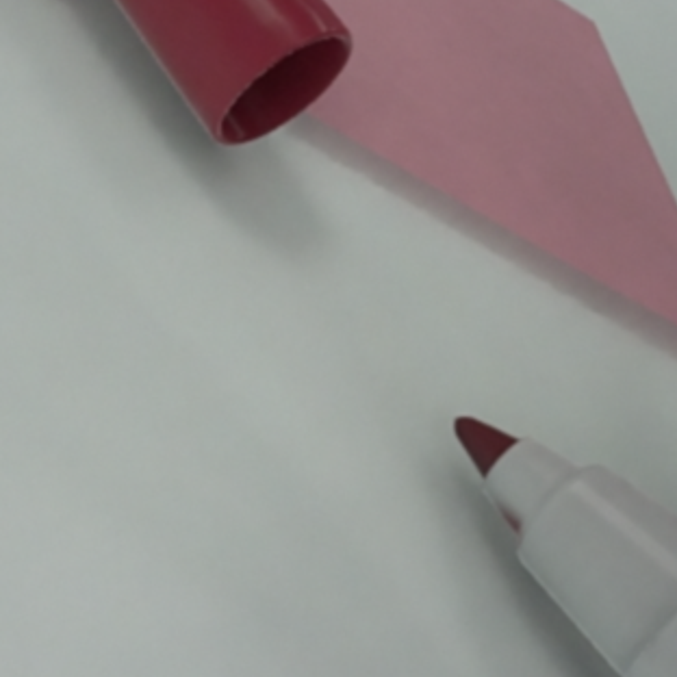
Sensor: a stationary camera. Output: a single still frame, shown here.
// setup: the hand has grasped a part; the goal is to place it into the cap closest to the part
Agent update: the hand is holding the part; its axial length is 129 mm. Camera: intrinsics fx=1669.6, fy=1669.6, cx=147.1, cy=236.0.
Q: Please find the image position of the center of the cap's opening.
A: (284, 91)
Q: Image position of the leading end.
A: (453, 417)
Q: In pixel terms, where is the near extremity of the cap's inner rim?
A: (269, 68)
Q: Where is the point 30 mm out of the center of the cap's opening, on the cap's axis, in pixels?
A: (488, 355)
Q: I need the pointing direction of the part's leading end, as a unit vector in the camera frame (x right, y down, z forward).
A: [-0.64, -0.59, 0.49]
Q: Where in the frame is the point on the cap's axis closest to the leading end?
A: (504, 375)
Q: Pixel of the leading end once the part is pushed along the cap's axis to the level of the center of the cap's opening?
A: (241, 135)
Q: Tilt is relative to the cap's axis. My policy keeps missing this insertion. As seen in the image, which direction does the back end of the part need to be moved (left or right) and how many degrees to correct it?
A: Left, 12 degrees
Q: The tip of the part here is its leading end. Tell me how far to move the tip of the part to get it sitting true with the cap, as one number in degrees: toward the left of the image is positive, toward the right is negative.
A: -12°
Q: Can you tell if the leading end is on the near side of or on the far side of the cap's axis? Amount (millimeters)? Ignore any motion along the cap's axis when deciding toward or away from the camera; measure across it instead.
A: far side, 2.3 mm
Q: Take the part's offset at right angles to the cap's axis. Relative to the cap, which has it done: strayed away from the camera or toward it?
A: away
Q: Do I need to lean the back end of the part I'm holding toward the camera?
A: No.
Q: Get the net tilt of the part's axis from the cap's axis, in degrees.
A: 15°
